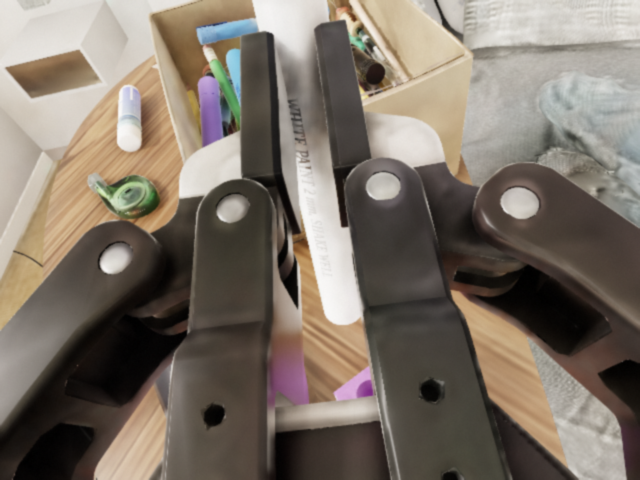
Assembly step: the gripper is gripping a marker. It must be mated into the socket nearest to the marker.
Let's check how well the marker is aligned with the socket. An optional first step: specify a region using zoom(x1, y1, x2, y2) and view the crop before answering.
zoom(170, 140, 480, 450)
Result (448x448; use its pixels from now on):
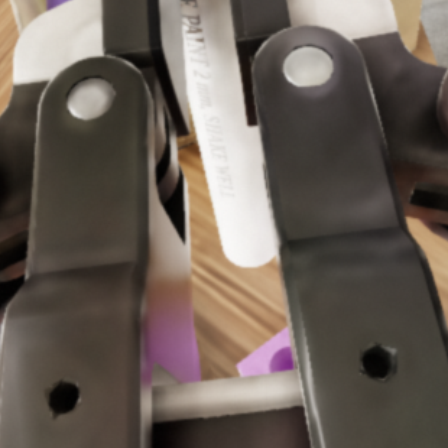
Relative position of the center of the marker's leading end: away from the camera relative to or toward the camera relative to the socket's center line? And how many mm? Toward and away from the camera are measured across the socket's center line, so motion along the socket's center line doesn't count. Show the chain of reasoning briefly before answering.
Lower end at (251, 246), socket at (290, 368)
Gap along the axis ≈ 85.0 mm
Pushed straight in, it lands at (280, 360)
Its miss has a component of 10.1 px away from the camera
Scale that way ≈ 2.93 px/mm
Offset = 10.1 / 2.93 = 3.4 mm
Final answer: Away, 3.4 mm
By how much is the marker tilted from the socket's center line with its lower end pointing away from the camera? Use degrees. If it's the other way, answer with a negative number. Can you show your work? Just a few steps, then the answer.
If it were straight, the marker would be seen about 28° from end-on
It's seen about 41° from end-on
Its upper end leans 41 - 28 = 13° away from the camera, so its lower end points toward the camera
Final answer: -13
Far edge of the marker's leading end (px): (246, 225)
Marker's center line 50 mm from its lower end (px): (221, 75)
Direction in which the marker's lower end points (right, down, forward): [0.15, 0.75, 0.64]
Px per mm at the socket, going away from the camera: 3.0
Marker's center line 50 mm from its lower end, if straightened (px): (219, 116)
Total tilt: 13 degrees
